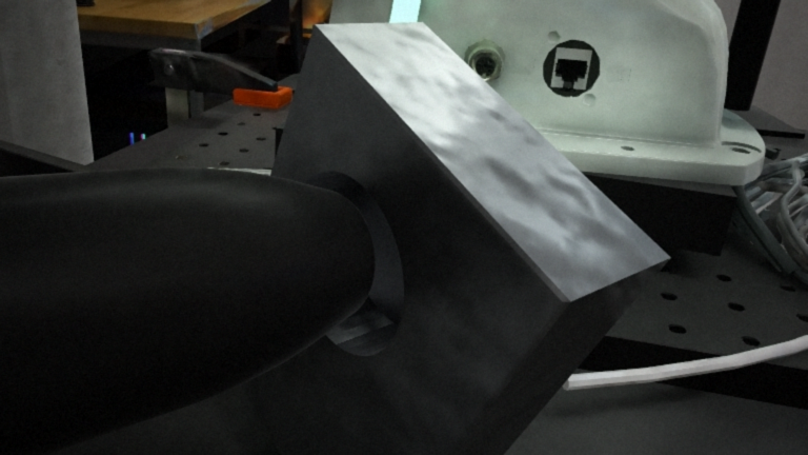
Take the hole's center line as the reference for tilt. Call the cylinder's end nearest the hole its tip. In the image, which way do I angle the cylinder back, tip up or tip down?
Tip up
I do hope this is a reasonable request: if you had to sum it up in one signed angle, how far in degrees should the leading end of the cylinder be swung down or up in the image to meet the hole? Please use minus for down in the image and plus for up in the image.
+3°
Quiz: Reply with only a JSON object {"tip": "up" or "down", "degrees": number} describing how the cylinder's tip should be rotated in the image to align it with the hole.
{"tip": "up", "degrees": 3}
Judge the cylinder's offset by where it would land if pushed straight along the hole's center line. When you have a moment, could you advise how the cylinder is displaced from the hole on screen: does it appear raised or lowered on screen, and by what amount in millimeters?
Raised, 3 mm
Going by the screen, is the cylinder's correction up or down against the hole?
The correction is down on the screen.
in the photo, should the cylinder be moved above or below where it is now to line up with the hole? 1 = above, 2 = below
2
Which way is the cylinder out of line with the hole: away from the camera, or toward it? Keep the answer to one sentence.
It is out of line toward the camera.
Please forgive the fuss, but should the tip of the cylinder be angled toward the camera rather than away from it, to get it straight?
Yes
